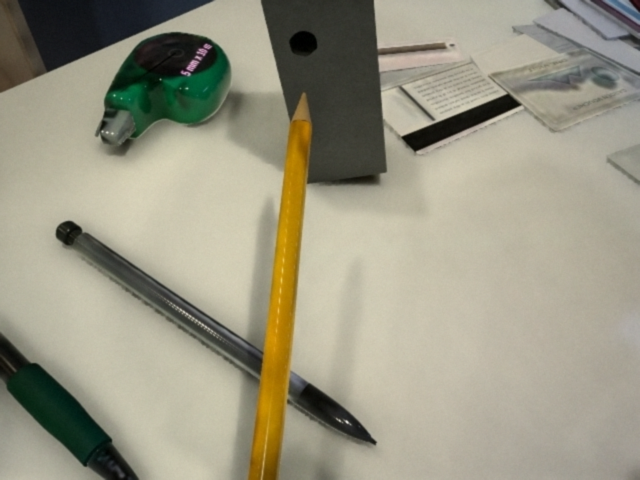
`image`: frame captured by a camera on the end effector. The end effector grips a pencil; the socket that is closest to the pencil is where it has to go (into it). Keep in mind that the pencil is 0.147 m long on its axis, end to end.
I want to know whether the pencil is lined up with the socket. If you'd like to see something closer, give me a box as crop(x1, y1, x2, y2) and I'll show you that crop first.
crop(210, 0, 400, 190)
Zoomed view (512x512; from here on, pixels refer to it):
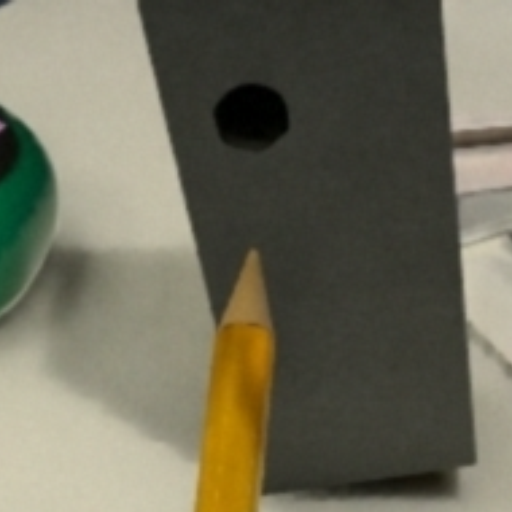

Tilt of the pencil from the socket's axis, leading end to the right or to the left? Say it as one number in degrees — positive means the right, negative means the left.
7

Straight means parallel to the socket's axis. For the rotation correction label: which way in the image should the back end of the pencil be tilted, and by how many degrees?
Right, 7°

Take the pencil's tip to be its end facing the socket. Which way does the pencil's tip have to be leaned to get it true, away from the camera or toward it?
Away

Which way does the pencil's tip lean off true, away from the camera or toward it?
Toward

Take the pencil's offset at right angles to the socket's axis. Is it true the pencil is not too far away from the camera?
No
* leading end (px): (254, 250)
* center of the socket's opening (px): (251, 118)
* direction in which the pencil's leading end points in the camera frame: [0.07, -0.89, 0.45]
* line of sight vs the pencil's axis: 49°
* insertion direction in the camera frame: [-0.05, -0.77, 0.64]
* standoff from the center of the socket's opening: 27.1 mm
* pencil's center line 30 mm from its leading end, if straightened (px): (262, 411)
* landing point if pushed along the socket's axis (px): (247, 131)
